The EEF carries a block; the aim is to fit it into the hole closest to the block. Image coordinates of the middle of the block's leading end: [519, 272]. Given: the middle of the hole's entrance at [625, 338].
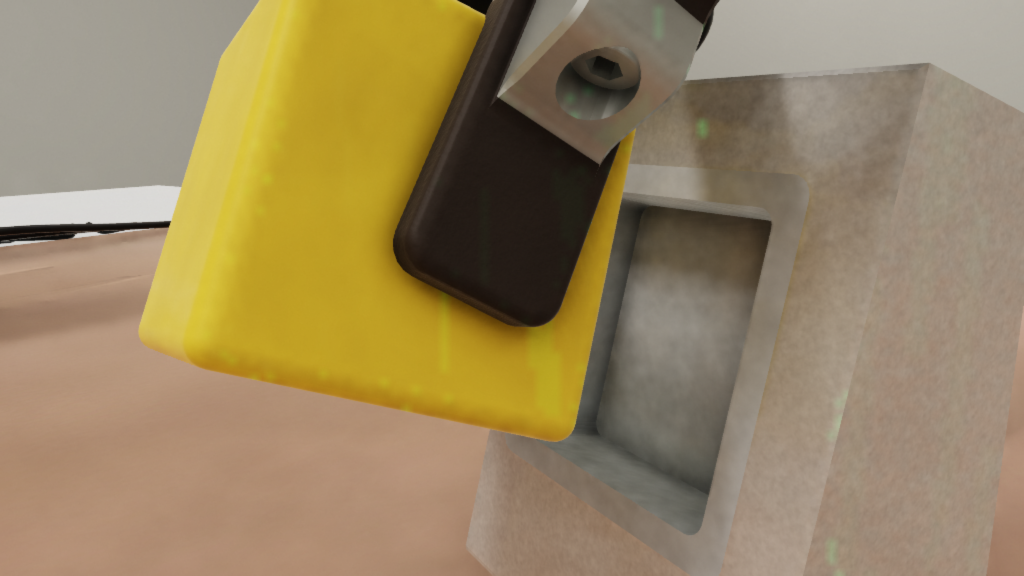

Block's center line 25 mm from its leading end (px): [381, 225]
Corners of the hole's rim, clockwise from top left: [571, 186], [775, 209], [697, 542], [520, 429]
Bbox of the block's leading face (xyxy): [421, 97, 649, 445]
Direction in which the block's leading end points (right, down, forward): [0.83, 0.27, 0.50]
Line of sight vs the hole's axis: 48.5 deg
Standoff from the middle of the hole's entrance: 23.7 mm
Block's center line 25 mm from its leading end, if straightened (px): [379, 248]
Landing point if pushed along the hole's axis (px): [627, 290]

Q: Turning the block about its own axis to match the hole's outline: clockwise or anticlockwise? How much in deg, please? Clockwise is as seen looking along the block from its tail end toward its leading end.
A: 11.3 deg clockwise

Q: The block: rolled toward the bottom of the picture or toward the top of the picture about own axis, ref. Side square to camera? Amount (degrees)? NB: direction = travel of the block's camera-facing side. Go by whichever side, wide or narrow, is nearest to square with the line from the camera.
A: 12.1 deg up

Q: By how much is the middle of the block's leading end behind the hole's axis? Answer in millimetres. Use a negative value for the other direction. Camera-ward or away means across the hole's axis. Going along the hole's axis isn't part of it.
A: +1.4

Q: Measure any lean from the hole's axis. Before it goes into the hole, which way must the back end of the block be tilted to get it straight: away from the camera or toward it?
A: The back end must be tilted 2.4° toward the camera.

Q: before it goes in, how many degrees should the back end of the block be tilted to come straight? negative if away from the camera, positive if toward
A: +2.4°

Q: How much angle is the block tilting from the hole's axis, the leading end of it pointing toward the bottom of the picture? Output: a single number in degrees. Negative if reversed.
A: +8.1

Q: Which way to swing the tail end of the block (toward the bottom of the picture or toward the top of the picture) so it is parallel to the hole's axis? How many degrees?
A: 8.1 deg down
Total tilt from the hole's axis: 8.4 deg
